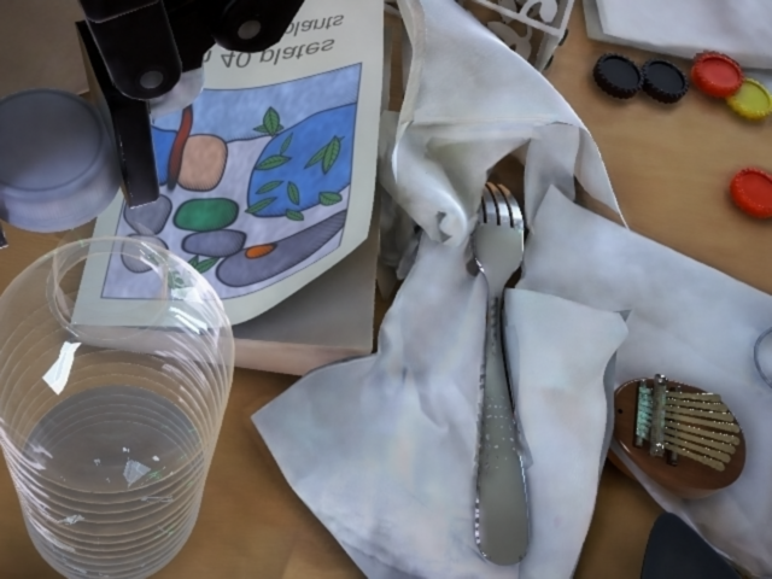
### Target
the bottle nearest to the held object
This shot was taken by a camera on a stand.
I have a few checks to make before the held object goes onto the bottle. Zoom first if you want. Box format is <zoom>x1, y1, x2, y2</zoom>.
<zoom>0, 0, 410, 410</zoom>
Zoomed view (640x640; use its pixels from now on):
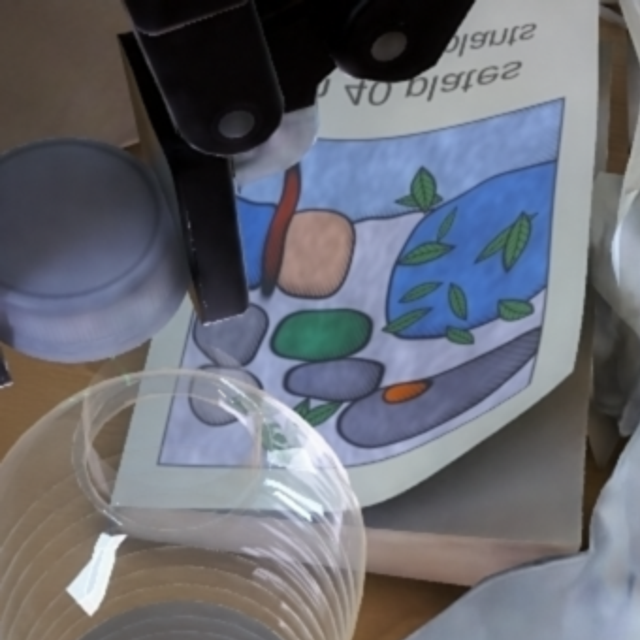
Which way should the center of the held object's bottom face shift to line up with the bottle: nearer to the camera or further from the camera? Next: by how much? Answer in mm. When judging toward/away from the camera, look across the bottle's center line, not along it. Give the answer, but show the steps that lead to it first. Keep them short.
Lower end at (80, 270), bottle at (174, 445)
Gap along the axis ≈ 20.5 mm
Pushed straight on, it lands at (89, 354)
Its miss has a component of 95.2 px further from the camera
Scale that way ≈ 5.98 px/mm
Offset = 95.2 / 5.98 = 15.9 mm
Final answer: Nearer, 15.9 mm
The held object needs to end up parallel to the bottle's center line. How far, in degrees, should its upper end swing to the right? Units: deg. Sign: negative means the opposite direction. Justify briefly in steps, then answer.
Lower end at (80, 270)
10 mm back along its center line: (65, 226)
If it were straight, that would be at (75, 224)
The difference has a component of 10.1 px to the left
At about 8.45 px/mm, that's 10.1 / 8.45 = 1.2 mm
Its upper end leans asin(1.2 / 10) = 7° that way, so its lower end points to the right
Final answer: 7
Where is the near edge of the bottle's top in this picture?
(181, 533)
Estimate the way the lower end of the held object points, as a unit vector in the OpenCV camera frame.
[-0.15, 0.44, 0.89]
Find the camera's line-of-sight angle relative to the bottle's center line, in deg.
29°
